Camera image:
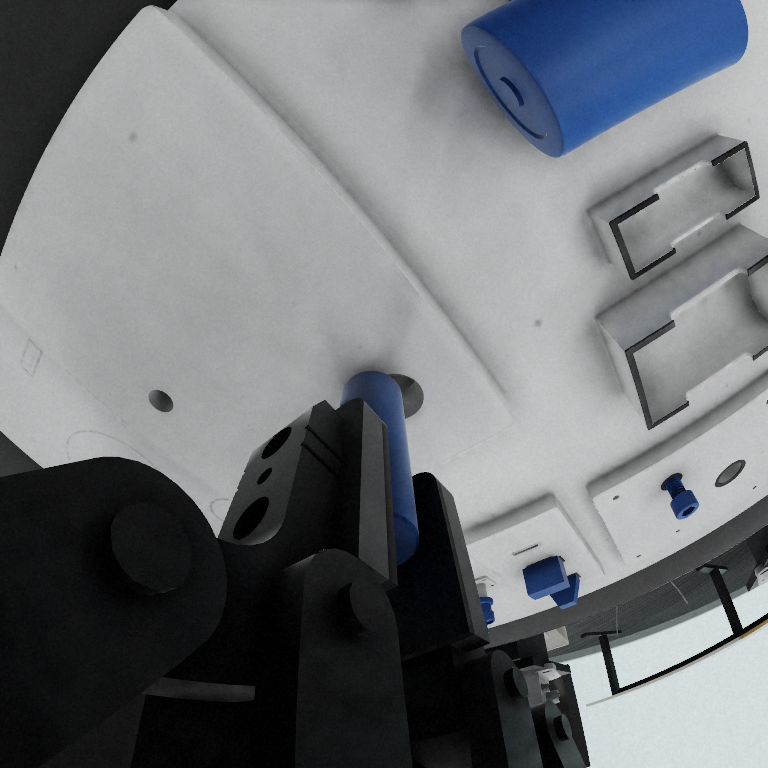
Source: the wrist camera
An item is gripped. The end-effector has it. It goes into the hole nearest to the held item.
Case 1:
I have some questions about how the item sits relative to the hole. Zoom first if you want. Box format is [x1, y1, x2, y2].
[270, 270, 470, 470]
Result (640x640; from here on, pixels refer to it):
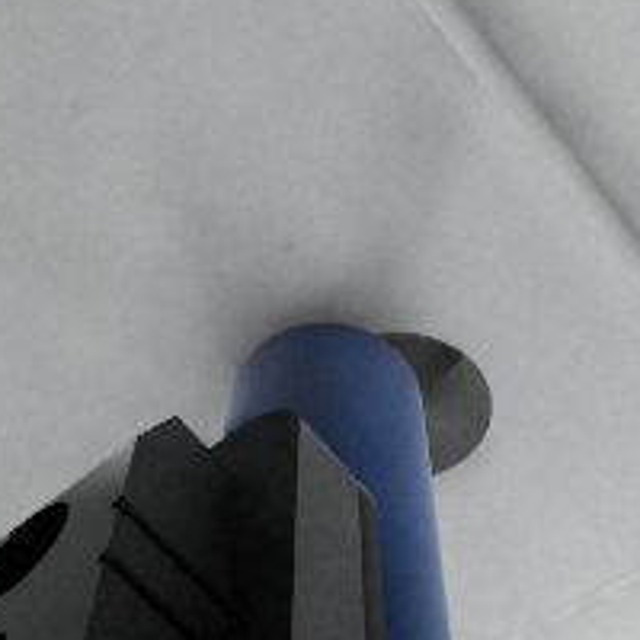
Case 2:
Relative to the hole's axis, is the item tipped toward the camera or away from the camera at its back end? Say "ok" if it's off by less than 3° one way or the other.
Toward
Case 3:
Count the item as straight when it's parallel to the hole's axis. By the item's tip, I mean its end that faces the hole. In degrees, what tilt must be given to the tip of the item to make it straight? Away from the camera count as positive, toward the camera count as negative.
-10.7°
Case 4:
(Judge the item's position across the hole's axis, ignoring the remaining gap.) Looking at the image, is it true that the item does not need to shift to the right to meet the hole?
No
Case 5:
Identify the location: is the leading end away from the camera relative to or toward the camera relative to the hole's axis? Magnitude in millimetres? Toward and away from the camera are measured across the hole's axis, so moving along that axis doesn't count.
4.1 mm toward
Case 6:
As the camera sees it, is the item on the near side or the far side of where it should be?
the near side
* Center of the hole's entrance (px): (395, 411)
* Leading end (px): (325, 407)
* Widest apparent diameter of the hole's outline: 192 px
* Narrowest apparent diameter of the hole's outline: 148 px
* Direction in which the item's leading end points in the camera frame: [-0.02, -0.45, 0.89]
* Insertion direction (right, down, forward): [0.00, -0.61, 0.80]
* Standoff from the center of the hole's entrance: 4.4 mm
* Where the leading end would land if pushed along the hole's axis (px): (326, 374)
